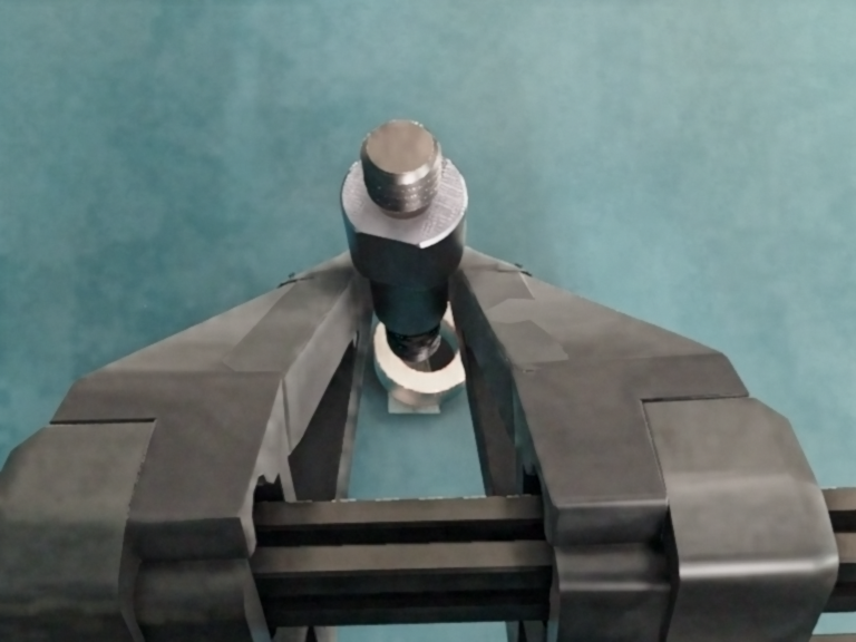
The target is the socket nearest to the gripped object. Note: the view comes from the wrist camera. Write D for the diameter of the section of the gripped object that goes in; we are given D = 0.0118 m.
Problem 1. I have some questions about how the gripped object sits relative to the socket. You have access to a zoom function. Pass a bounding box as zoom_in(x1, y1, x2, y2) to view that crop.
zoom_in(260, 240, 500, 480)
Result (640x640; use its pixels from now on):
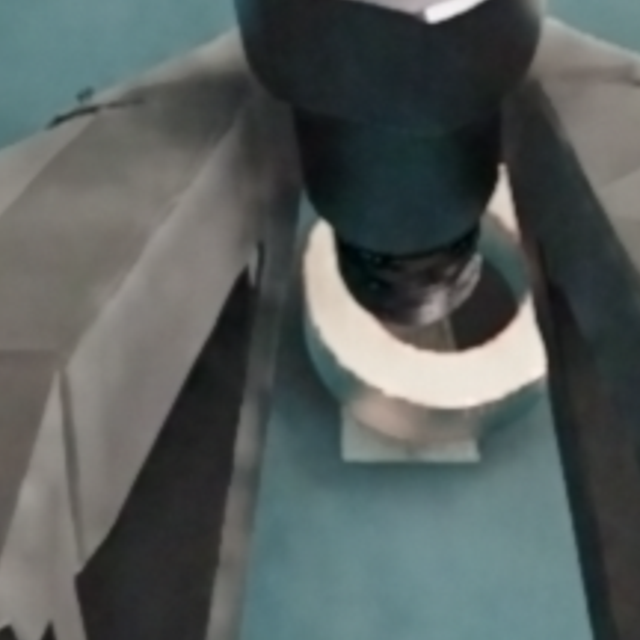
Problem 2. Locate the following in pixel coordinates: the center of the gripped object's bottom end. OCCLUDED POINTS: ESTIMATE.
[410, 268]
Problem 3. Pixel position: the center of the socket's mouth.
[443, 274]
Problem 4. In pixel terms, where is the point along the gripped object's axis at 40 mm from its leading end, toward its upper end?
[392, 14]
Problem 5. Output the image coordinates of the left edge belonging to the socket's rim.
[358, 264]
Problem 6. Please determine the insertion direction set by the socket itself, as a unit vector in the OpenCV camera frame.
[-0.06, 0.43, 0.90]
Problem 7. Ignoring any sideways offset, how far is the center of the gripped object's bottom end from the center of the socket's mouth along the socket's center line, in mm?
16.1 mm
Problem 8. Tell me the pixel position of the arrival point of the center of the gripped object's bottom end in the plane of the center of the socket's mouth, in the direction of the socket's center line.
[402, 343]
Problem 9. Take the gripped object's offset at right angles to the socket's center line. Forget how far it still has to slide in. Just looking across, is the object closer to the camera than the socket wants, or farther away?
closer
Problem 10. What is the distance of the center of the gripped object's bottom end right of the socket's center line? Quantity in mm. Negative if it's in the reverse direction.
-2.9
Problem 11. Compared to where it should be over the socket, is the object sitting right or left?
left
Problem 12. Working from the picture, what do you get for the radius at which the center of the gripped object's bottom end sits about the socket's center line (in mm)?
7.7 mm
